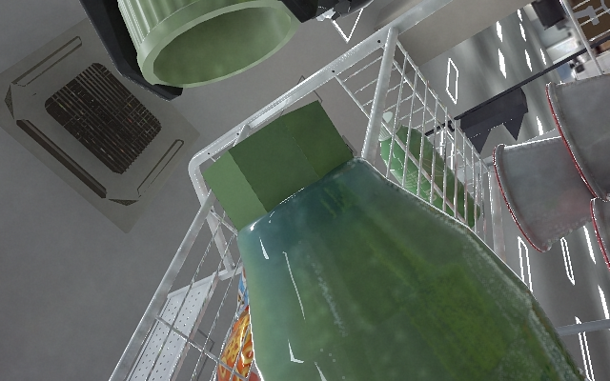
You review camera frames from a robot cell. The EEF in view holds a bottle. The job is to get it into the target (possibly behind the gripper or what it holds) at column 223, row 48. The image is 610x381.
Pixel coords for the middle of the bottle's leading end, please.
[262, 139]

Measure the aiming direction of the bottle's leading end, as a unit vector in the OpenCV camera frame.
[-0.54, -0.84, 0.00]

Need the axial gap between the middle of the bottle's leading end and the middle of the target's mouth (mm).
19.4

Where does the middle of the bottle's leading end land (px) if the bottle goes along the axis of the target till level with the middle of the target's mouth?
[223, 48]

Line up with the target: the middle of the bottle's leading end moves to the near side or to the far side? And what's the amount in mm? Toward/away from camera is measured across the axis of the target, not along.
0.1 mm to the far side

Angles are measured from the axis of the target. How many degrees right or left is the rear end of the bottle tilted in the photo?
9° right.

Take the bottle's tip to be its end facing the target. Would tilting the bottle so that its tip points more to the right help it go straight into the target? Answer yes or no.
yes

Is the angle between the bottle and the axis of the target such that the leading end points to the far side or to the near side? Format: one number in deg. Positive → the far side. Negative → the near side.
-4

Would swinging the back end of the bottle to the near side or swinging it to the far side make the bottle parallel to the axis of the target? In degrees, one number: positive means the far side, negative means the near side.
-4
